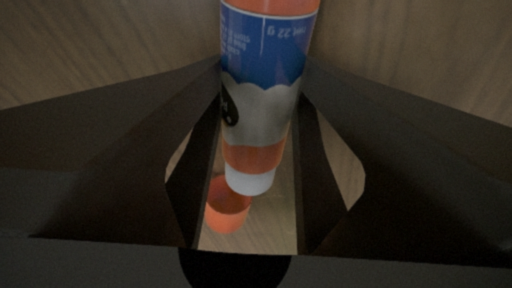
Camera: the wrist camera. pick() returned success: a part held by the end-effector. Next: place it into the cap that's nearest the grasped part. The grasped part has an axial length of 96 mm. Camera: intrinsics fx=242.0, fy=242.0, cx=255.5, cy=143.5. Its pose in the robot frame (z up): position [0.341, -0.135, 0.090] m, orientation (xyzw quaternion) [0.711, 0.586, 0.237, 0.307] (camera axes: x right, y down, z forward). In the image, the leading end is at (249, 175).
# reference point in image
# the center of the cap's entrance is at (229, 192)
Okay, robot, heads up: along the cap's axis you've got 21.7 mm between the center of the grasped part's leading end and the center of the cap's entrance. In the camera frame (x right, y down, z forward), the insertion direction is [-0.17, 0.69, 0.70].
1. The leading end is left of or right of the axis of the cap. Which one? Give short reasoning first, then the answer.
Leading end at (249, 175), cap at (229, 192)
Gap along the axis ≈ 21.7 mm
Pushed straight in, it lands at (243, 198)
Its miss has a component of 15.2 px right
Scale that way ≈ 1.76 px/mm
Offset = 15.2 / 1.76 = 8.6 mm
=> Right
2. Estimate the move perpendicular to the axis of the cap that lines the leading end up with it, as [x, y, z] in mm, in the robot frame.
[-3.1, -7.9, -2.4]
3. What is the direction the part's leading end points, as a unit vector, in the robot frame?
[0.96, -0.29, 0.00]
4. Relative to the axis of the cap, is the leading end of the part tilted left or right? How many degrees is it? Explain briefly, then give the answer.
Leading end at (249, 175)
50 mm back along its center line: (259, 90)
If it were straight, that would be at (270, 91)
The difference has a component of 11.6 px left
At about 2.8 px/mm, that's 11.6 / 2.8 = 4.1 mm
Its rear end leans asin(4.1 / 50) = 5° that way, so its leading end points right
=> Right, 5°
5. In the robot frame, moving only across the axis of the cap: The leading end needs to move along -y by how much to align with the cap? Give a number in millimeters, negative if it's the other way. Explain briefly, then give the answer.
Move right ≈ -8.6 mm, along [0.36, 0.93, 0.10]
Move farther from the camera ≈ 1.5 mm, along [0.04, 0.09, -0.99]
y: -8.6 × 0.93 + 1.5 × 0.09 = -7.9 mm
=> 7.9
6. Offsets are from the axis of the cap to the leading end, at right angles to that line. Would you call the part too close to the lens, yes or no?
Yes
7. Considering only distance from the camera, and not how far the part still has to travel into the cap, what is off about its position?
It is too close to the camera
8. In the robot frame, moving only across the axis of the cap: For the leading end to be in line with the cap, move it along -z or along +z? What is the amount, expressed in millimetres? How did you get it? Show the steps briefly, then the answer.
Move right ≈ -8.6 mm, along [0.36, 0.93, 0.10]
Move farther from the camera ≈ 1.5 mm, along [0.04, 0.09, -0.99]
z: -8.6 × 0.1 + 1.5 × -0.99 = -2.3 mm
=> -z, 2.3 mm
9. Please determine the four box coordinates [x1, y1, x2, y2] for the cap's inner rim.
[206, 174, 251, 213]
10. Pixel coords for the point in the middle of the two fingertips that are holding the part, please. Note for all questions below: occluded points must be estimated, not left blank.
(260, 70)
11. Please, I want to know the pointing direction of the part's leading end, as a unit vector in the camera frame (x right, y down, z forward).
[-0.09, 0.70, 0.71]
